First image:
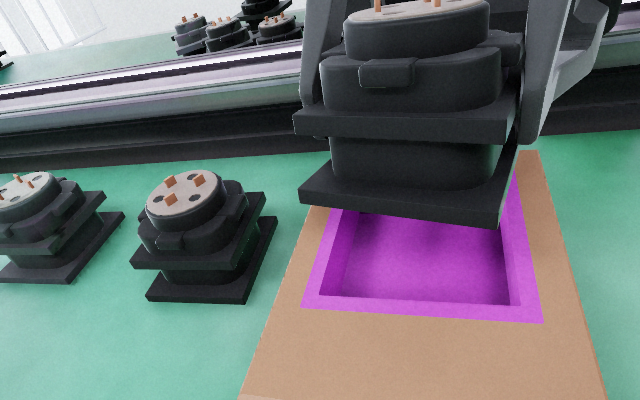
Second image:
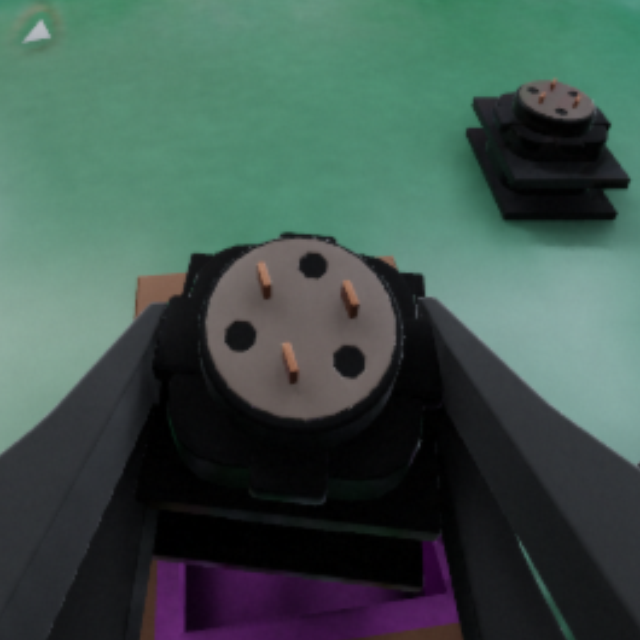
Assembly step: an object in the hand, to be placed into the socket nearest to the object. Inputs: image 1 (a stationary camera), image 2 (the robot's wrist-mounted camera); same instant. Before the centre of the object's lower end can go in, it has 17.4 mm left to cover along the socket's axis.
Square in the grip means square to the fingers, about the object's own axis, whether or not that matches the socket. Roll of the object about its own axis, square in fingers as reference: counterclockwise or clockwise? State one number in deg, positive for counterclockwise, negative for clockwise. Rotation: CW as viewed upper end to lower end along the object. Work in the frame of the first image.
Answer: -7
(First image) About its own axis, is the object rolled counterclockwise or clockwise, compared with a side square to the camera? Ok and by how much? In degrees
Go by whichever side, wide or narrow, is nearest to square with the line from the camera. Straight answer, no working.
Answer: Clockwise, 17°
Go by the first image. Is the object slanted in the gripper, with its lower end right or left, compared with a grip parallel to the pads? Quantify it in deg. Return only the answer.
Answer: Right, 1°
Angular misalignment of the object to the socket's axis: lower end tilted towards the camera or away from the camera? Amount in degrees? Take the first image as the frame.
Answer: Towards, 10°
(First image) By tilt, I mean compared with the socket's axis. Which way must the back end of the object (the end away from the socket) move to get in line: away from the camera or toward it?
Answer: Toward it
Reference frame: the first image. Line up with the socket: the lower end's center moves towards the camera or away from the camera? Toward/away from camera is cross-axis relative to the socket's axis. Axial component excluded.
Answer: Towards
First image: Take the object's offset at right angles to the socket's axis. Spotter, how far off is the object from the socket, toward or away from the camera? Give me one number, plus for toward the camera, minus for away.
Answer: -1.5 mm
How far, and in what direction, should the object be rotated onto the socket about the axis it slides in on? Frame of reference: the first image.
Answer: 13 degrees counterclockwise
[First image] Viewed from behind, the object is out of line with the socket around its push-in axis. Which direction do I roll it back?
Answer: Counterclockwise
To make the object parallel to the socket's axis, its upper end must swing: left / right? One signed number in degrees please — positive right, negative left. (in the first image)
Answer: -3
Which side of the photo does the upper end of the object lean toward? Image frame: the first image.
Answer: The right.
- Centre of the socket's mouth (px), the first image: (418, 228)
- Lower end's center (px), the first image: (418, 169)
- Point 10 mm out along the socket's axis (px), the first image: (415, 198)
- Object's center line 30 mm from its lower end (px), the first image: (414, 37)
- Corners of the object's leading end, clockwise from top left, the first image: (298, 204), (372, 133), (522, 140), (497, 231)
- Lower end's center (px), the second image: (294, 419)
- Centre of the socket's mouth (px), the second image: (296, 463)
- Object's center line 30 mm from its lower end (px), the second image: (299, 338)
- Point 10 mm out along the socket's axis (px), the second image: (298, 433)
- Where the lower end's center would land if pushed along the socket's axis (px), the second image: (291, 472)
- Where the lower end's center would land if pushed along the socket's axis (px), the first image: (423, 223)
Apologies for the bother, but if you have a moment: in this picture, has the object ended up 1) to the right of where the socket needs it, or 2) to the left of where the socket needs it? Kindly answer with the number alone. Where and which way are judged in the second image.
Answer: 2
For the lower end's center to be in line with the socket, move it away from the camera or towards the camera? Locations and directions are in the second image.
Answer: Away
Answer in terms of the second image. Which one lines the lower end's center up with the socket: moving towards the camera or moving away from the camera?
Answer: Away
